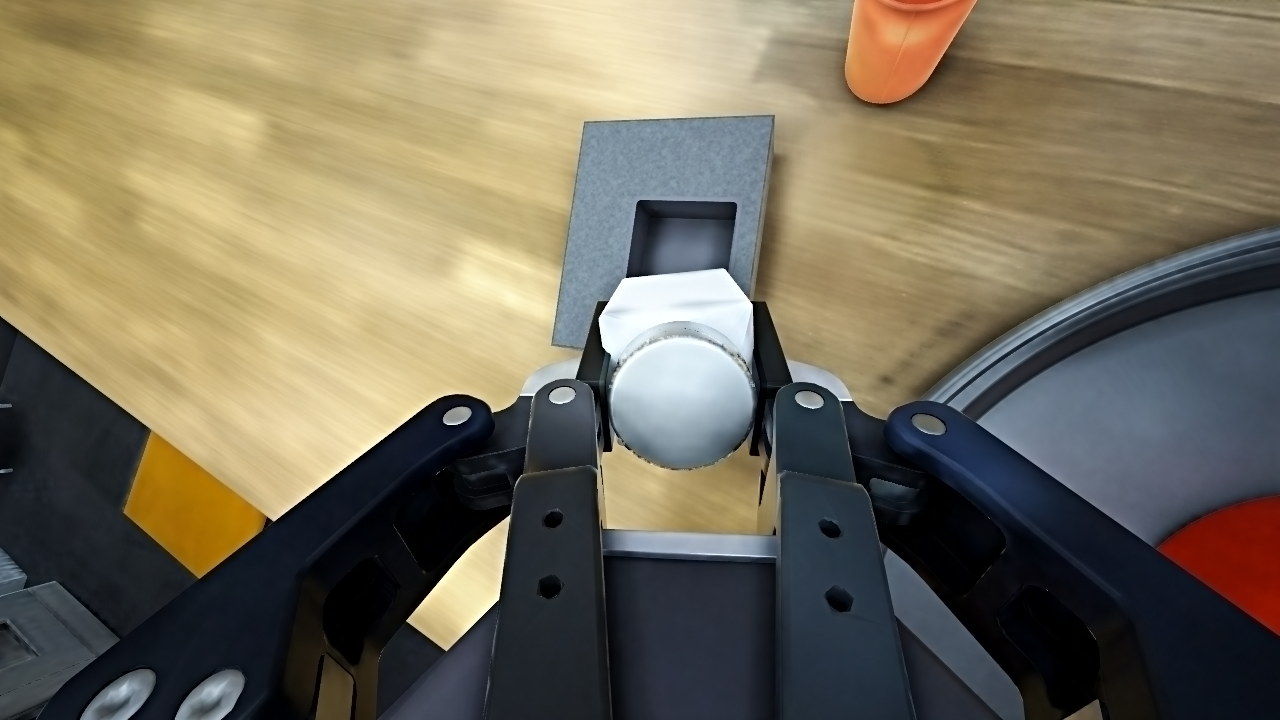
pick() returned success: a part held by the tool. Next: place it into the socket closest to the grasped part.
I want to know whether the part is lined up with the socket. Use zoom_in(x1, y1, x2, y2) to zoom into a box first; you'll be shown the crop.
zoom_in(480, 120, 970, 610)
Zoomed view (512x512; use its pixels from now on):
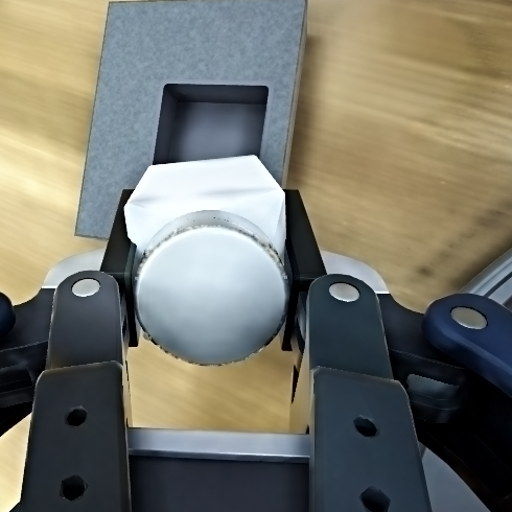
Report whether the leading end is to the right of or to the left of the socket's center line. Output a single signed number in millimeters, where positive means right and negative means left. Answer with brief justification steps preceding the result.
Leading end at (206, 212), socket at (207, 137)
Gap along the axis ≈ 19.6 mm
Pushed straight in, it lands at (216, 220)
Its miss has a component of 8.9 px right
Scale that way ≈ 2.65 px/mm
Offset = 8.9 / 2.65 = 3.4 mm
=> 3.4
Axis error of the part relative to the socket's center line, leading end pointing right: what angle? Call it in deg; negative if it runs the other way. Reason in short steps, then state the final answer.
Leading end at (206, 212)
50 mm back along its center line: (209, 272)
If it were straight, that would be at (160, 180)
The difference has a component of 42.4 px right
At about 4.36 px/mm, that's 42.4 / 4.36 = 9.7 mm
Its top leans asin(9.7 / 50) = 11° that way, so its leading end points left
=> -11
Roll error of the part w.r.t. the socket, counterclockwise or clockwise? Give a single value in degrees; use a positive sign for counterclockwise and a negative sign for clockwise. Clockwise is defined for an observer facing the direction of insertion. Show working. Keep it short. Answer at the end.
Across its leading end, its midline runs from (154, 217) to (259, 207)
Matched to the socket, that would run from (153, 208) to (259, 217)
So it's rolled about 11° counterclockwise
=> 11
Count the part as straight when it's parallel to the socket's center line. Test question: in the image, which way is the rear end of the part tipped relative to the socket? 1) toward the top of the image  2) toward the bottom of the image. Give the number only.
2
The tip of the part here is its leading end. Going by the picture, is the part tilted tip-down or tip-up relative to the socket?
tip-up
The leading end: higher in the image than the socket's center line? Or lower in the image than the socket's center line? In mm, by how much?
Lower, 31.5 mm
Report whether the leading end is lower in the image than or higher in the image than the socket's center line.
Lower
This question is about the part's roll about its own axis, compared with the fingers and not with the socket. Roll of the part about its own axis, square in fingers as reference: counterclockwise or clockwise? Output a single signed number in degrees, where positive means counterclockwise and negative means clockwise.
6
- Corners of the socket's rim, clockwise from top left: (164, 83), (269, 85), (254, 195), (149, 185)
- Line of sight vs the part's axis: 16 deg
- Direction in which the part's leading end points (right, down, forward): [0.07, -0.35, 0.93]
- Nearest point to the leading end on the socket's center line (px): (195, 119)
